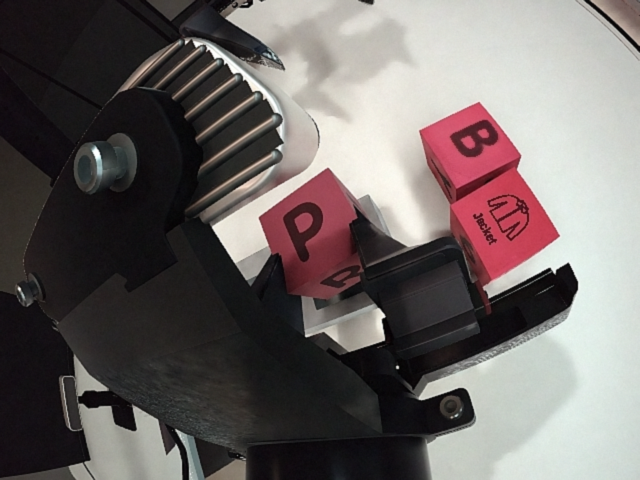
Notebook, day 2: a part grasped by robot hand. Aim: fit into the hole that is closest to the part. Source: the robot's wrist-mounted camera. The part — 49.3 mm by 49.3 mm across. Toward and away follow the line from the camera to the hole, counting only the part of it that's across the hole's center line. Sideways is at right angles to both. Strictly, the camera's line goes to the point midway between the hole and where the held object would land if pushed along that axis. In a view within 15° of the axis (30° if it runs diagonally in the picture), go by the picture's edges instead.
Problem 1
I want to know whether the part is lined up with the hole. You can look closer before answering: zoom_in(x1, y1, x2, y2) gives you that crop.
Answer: zoom_in(240, 140, 470, 370)
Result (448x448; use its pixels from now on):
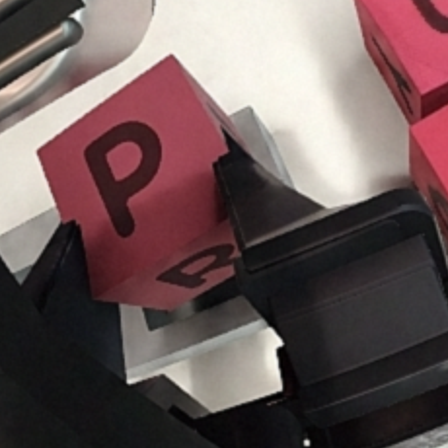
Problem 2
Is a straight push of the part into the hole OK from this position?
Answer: No. Roll the part 7 degrees clockwise, as seen from its tail end. Move the part 10 mm down in the image and 3 mm away from the camera. Then slide it straight in.
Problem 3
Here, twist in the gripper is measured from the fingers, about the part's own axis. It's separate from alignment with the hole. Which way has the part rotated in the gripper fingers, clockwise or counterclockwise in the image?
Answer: Counterclockwise
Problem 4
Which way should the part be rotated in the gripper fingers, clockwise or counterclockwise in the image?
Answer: Clockwise
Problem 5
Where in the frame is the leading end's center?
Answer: (200,212)
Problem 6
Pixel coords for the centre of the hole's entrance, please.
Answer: (189,239)
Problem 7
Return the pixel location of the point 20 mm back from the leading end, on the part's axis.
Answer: (177,198)
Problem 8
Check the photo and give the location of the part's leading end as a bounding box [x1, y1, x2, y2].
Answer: [116, 117, 298, 311]
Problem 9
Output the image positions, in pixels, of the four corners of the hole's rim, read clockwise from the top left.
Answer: (111,206), (229,146), (281,278), (149,332)
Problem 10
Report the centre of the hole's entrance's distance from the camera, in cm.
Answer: 19.8 cm
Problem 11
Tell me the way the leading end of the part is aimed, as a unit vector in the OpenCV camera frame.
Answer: [0.43, 0.24, 0.87]
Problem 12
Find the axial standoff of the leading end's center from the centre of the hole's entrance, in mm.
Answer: 9
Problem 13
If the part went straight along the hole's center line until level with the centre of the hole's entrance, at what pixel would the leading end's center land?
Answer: (210,218)
